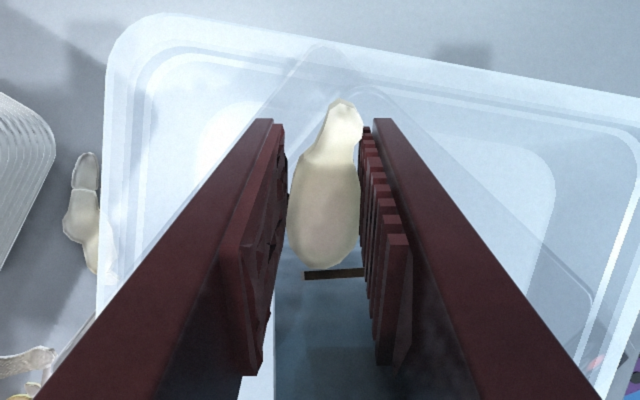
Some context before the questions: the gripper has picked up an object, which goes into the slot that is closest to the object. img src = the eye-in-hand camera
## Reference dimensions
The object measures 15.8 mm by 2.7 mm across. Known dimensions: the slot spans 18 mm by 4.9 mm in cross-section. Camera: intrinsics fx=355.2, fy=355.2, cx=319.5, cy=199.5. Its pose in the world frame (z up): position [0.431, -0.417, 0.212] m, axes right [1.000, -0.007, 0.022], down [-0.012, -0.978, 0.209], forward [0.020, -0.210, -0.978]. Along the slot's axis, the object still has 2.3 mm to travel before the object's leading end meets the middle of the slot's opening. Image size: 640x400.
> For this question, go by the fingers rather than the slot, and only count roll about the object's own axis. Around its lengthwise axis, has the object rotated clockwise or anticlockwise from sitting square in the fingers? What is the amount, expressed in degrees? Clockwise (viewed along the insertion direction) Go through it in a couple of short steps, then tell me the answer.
Across its leading end, its midline runs from (302, 265) to (336, 266)
Square in the fingers, that would run from (301, 263) to (337, 267)
So it's rolled about 10° anticlockwise
=> Anticlockwise, 10 deg
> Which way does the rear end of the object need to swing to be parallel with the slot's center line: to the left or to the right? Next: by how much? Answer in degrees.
Left, 8 deg
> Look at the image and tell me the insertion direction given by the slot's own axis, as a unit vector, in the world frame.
[0.00, -1.00, 0.00]
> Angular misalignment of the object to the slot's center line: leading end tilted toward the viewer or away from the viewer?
Away
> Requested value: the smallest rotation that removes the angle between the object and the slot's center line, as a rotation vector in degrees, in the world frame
[-10, 0, 7]
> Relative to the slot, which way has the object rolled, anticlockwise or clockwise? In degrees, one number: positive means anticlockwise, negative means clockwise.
2
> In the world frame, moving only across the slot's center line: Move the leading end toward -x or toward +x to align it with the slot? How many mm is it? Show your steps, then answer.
Move to the right ≈ 5.4 mm, along [1.00, 0.00, 0.06]
Move away from the viewer ≈ 1.5 mm, along [0.06, 0.00, -1.00]
x: 5.4 × 1.0 + 1.5 × 0.06 = 5.5 mm
=> +x, 5.5 mm
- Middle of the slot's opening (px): (344, 273)
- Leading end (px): (319, 265)
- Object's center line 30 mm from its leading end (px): (338, 127)
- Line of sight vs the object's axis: 57 deg
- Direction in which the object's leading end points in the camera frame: [-0.12, 0.92, 0.38]
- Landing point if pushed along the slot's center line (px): (319, 275)
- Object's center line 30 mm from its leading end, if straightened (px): (318, 123)
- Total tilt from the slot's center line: 13 deg
